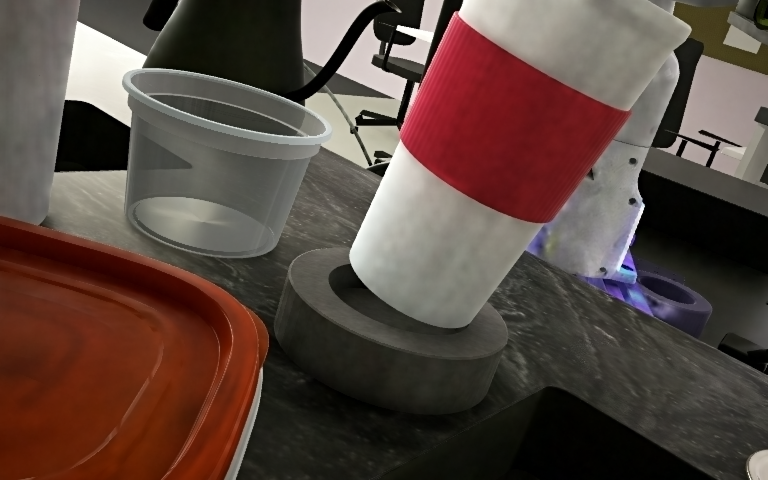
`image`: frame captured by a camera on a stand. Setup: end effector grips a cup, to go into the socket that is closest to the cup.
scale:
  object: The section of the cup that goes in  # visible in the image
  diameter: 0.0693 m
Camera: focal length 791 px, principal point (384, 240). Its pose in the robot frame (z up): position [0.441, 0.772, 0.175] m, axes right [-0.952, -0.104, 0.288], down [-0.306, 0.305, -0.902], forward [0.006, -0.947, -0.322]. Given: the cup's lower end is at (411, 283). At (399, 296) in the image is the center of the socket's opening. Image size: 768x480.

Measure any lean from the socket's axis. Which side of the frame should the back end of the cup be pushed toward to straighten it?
Left
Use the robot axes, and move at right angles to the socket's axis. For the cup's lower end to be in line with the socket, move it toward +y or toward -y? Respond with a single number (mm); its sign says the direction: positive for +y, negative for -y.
+2
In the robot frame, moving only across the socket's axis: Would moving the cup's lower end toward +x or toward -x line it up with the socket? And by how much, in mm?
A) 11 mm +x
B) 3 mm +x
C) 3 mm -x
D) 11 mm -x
B
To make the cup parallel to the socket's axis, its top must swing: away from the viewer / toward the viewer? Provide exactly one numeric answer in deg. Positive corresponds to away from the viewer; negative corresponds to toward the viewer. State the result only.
+3
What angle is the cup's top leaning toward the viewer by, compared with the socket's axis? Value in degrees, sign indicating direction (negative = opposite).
+3
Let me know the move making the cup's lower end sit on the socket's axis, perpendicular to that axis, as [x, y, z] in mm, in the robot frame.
[3.3, 1.8, 0.0]
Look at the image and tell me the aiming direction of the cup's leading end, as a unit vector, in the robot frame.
[0.19, -0.06, -0.98]
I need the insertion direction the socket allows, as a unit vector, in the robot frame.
[0.00, 0.00, -1.00]
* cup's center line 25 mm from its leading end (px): (436, 242)
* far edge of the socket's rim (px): (408, 272)
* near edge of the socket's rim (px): (389, 326)
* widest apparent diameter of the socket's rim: 148 px
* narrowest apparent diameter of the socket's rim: 57 px
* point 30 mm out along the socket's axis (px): (418, 240)
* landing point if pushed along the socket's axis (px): (406, 297)
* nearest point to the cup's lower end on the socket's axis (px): (404, 283)
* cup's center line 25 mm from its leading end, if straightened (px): (427, 237)
